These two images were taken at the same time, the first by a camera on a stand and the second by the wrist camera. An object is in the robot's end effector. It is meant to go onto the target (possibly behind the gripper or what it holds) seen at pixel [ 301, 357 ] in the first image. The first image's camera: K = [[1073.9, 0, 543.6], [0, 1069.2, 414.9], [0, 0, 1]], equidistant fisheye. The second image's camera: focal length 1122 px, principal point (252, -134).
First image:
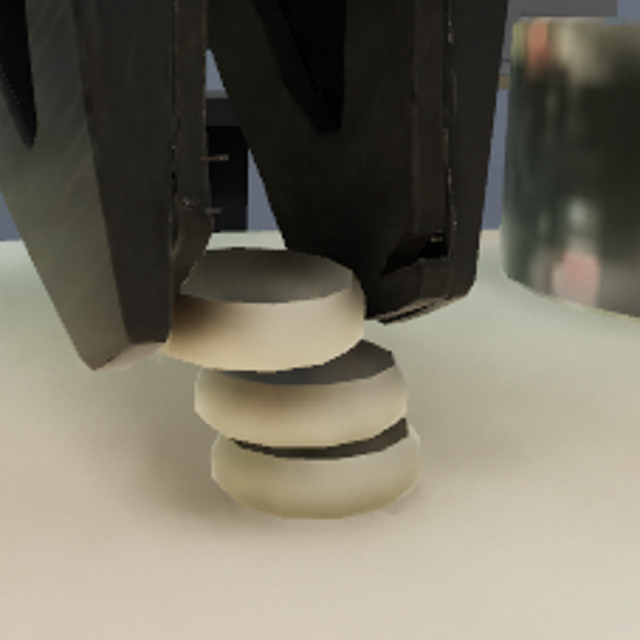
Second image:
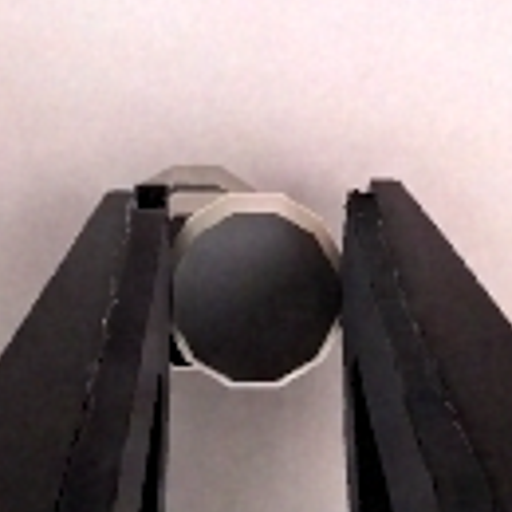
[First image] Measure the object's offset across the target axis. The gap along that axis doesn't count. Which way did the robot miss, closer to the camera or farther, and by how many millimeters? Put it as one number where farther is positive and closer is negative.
-3.9 mm

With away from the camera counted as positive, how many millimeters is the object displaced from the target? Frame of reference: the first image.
-3.9 mm

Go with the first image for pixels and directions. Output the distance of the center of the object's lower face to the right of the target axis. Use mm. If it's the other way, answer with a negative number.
-3.7

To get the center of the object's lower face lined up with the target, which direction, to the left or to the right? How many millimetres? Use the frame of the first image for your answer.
Right, 3.7 mm

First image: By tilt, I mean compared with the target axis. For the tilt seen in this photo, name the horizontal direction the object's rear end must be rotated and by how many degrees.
Left, 2°

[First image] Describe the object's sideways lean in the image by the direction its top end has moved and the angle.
Right, 2°

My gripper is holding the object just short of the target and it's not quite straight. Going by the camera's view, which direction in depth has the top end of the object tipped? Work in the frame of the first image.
Toward the camera

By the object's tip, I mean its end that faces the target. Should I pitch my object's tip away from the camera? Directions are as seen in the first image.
No.
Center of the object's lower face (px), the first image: (251, 334)
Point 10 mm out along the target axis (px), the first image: (303, 226)
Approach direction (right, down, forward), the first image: [-0.07, 0.95, 0.32]
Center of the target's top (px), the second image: (198, 289)
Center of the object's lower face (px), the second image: (254, 281)
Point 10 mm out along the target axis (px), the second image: (194, 336)
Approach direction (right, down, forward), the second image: [-0.02, -0.01, 1.00]
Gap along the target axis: 2.9 mm
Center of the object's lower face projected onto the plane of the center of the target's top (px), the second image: (253, 269)
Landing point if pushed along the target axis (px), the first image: (251, 373)
